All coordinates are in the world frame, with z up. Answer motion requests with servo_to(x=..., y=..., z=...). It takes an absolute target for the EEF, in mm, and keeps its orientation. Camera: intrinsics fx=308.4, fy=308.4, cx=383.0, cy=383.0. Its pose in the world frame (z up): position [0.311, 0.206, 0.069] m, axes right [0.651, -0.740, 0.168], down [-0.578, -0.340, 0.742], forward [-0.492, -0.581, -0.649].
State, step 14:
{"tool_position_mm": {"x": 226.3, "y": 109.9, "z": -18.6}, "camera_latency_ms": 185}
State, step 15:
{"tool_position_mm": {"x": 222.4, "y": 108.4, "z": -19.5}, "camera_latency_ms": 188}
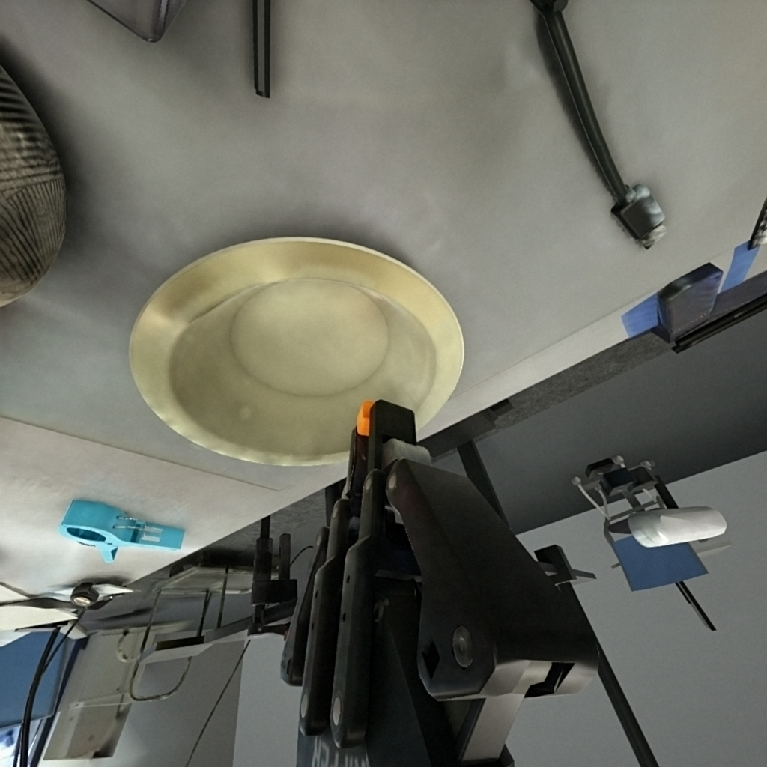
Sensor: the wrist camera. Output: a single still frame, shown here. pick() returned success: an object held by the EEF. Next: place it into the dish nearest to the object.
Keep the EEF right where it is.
servo_to(x=222.4, y=108.4, z=-19.5)

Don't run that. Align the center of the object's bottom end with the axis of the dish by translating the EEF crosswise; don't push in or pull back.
servo_to(x=206.2, y=134.7, z=-19.5)
